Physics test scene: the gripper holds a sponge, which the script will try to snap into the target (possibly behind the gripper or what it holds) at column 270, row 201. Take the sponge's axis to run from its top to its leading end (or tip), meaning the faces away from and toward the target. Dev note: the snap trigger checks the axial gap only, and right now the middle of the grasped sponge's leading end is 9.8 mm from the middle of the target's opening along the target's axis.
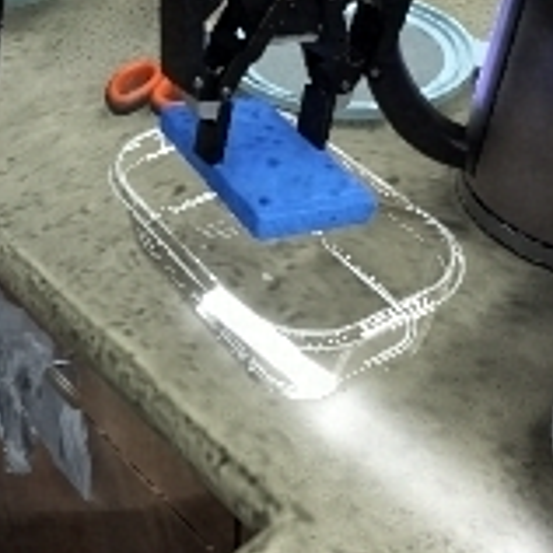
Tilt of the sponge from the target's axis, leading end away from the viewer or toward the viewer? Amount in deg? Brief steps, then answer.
If it were straight, the sponge would be seen about 53° from end-on
It's seen about 59° from end-on
Its top leans 59 - 53 = 6° away from the viewer, so its leading end points toward the viewer
Answer: 6° toward
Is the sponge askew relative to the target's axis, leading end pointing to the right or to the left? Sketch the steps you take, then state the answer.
Leading end at [257, 172]
10 mm back along its center line: [261, 157]
If it were straight, that would be at [257, 157]
The difference has a component of 3.3 px to the right
At about 1.88 px/mm, that's 3.3 / 1.88 = 1.8 mm
Its top leans asin(1.8 / 10) = 10° that way, so its leading end points to the left
Answer: left
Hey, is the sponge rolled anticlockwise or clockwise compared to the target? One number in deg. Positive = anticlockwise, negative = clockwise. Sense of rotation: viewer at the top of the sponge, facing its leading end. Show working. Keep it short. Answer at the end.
Across its leading end, its midline runs from [200, 179] to [311, 165]
Matched to the target, that would run from [203, 183] to [308, 162]
So it's rolled about 5° clockwise
Answer: -5
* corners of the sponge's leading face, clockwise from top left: [154, 127], [259, 115], [374, 223], [255, 243]
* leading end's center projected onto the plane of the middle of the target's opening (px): [256, 186]
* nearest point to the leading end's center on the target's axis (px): [270, 187]
